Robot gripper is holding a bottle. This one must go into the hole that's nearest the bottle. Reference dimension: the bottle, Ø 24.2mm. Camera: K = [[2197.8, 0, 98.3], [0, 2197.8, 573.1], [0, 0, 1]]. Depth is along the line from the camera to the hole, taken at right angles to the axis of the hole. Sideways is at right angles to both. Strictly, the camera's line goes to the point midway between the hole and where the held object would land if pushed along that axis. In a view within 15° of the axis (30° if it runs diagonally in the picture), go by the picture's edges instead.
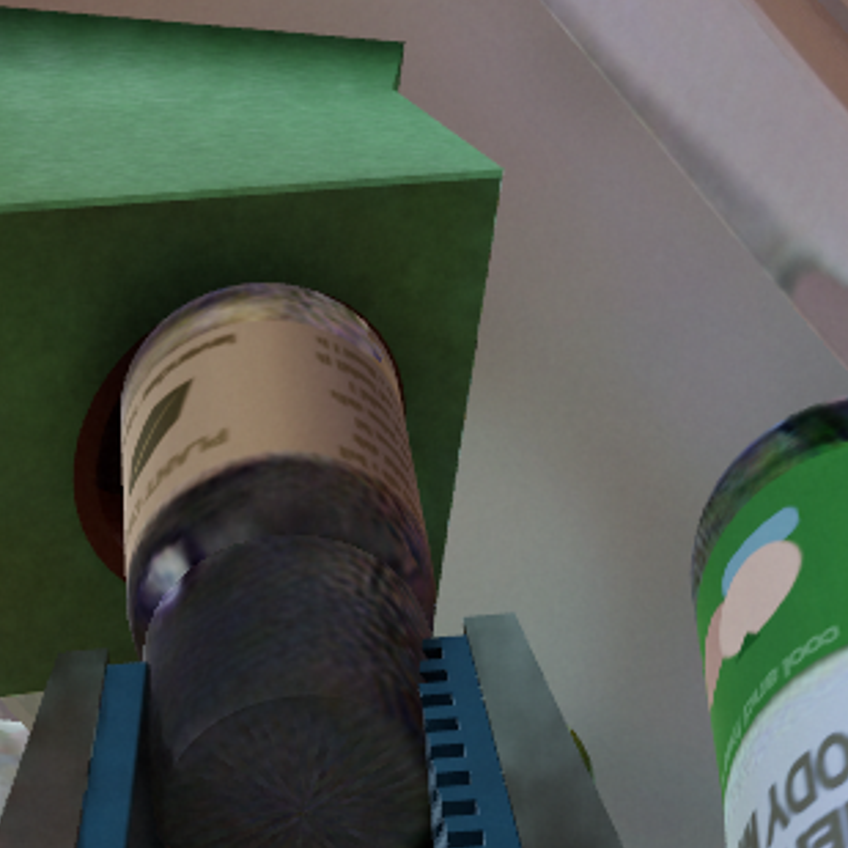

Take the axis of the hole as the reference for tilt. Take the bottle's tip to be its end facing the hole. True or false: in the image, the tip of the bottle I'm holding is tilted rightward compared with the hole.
True
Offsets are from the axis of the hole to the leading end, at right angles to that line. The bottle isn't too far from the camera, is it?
No, it isn't.
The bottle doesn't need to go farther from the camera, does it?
Yes, it does.
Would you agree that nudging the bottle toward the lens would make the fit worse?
Yes
